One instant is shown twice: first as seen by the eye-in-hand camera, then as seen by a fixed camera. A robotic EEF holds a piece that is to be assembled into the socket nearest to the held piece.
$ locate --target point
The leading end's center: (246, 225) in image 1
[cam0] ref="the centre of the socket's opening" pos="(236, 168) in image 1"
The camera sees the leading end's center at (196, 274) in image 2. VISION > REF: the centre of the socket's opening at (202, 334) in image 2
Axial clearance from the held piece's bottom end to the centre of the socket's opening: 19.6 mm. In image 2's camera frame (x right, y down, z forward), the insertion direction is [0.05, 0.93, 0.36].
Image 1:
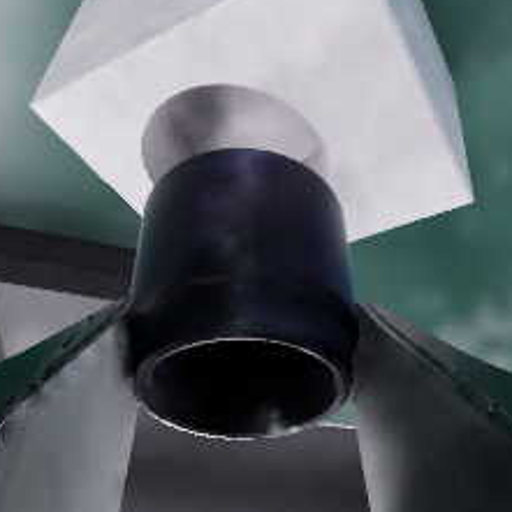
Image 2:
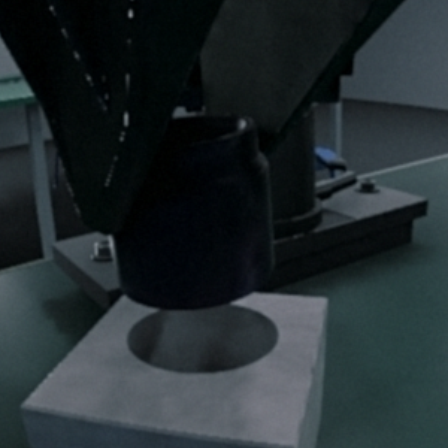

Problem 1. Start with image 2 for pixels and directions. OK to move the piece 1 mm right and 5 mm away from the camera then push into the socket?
No. Tilt the piece's back end 4° right and 4° away from the camera, pivoting on its leading end. Then make that move, and push it straight in.
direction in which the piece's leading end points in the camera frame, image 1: [-0.06, -0.80, 0.60]
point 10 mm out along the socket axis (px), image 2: (200, 300)
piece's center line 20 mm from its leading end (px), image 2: (185, 197)
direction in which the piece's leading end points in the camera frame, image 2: [0.12, 0.90, 0.42]
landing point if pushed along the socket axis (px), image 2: (200, 343)
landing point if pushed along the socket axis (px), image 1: (255, 156)

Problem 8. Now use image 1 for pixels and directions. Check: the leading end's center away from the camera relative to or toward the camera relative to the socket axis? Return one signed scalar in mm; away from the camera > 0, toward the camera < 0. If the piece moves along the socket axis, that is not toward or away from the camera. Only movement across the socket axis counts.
-4

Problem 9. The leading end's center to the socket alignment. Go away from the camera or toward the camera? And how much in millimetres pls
4 mm away

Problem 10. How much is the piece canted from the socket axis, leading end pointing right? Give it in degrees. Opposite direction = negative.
-6

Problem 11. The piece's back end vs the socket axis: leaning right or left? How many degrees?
6° right

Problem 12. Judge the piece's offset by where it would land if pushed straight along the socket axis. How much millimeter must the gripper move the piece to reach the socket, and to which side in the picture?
3 mm to the left

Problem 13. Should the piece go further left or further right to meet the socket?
left
